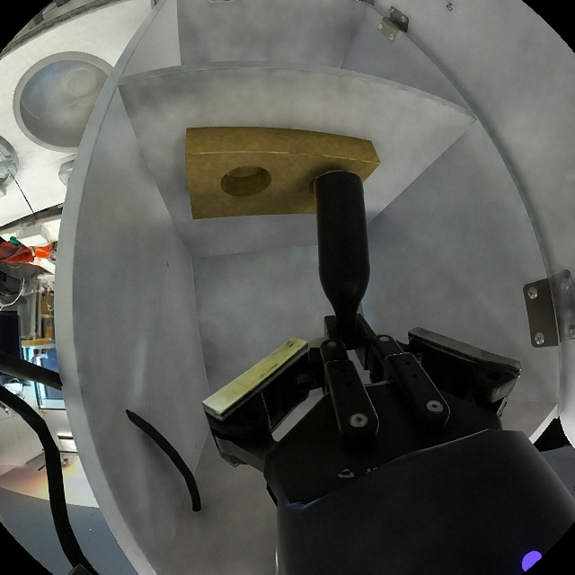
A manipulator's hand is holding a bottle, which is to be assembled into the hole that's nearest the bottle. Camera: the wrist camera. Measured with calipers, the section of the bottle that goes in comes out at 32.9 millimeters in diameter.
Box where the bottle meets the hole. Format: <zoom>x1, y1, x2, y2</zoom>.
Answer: <zoom>160, 100, 450, 390</zoom>
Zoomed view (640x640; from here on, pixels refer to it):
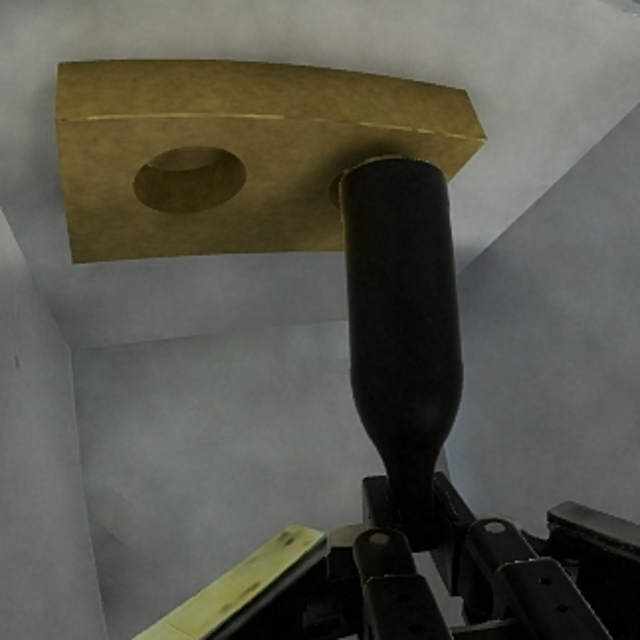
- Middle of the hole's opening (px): (378, 185)
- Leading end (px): (392, 177)
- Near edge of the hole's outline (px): (369, 158)
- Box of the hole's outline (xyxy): [328, 155, 427, 212]
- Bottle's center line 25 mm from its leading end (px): (399, 257)
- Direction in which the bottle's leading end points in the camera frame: [-0.04, -1.00, 0.00]
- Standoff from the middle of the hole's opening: 10 mm
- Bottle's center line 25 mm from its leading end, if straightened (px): (413, 250)
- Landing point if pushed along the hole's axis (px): (383, 151)
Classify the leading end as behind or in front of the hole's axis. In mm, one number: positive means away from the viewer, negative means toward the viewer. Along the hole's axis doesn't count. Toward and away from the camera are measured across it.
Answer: -19
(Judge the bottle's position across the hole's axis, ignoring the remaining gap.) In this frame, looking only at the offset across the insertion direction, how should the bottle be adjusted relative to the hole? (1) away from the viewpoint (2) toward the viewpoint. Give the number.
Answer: 1
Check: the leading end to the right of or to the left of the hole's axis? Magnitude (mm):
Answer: Right, 5 mm
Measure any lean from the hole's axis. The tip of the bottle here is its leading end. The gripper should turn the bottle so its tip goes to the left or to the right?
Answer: So the tip goes to the left.
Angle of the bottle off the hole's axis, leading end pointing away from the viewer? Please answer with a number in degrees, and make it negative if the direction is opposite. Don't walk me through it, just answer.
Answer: -8
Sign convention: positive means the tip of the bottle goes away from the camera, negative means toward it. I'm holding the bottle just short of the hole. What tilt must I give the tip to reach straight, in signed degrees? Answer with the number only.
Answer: 8
